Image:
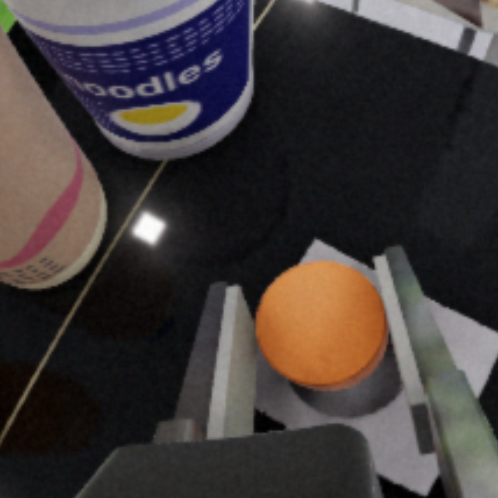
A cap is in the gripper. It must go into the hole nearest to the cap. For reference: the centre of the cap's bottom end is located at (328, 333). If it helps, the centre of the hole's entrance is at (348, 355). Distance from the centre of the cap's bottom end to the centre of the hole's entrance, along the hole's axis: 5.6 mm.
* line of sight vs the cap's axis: 11 degrees
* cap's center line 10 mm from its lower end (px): (323, 326)
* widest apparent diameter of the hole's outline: 130 px
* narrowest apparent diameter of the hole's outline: 123 px
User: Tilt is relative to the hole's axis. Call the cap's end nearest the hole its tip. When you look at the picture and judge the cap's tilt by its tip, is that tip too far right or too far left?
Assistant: The tip is too far right.
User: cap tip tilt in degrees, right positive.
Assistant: 9
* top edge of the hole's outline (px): (347, 293)
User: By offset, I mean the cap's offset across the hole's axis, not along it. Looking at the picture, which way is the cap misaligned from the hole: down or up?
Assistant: Up
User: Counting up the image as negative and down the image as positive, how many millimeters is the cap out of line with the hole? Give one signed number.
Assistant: -5.5 mm
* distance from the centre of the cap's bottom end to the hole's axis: 8.0 mm
